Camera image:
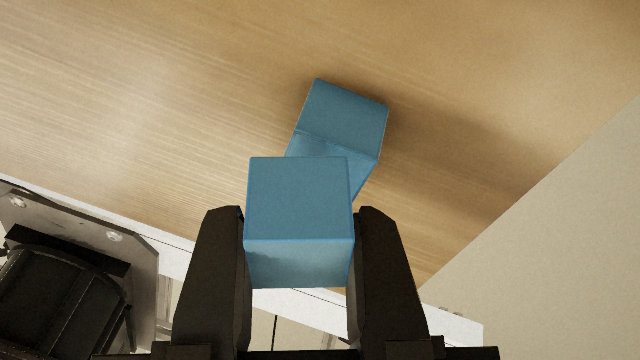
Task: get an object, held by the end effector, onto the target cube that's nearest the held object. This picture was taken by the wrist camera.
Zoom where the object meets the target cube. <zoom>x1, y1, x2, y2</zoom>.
<zoom>150, 0, 470, 320</zoom>
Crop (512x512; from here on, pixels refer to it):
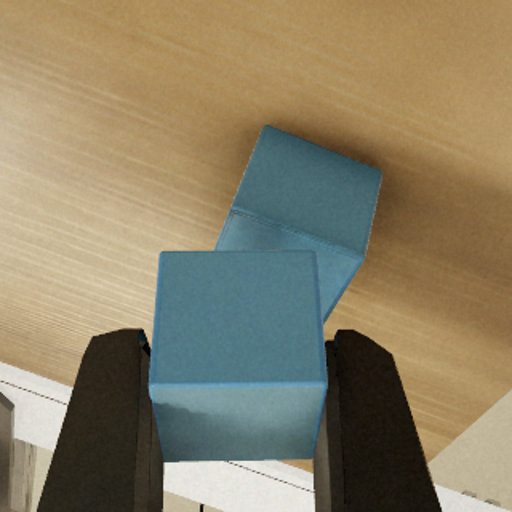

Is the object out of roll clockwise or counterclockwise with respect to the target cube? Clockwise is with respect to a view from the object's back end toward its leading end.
counterclockwise

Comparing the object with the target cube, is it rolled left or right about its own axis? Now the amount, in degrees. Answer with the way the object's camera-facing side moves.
14.5° left

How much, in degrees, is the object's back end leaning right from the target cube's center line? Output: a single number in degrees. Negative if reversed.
+15.0

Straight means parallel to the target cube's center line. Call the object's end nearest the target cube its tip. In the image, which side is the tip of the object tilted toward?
Left

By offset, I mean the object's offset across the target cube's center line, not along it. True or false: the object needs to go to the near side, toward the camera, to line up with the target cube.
False

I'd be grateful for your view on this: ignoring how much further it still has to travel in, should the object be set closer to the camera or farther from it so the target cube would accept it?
farther

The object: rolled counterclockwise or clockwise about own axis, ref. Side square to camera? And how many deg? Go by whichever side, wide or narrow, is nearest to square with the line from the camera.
0.2° clockwise
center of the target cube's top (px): (276, 277)
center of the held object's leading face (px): (238, 295)
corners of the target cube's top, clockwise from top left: (227, 205), (367, 259), (317, 338), (196, 293)
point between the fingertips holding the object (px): (238, 340)
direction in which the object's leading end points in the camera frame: [-0.03, -0.79, 0.62]
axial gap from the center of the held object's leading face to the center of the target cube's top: 14.2 mm
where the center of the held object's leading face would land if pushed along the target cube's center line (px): (255, 244)
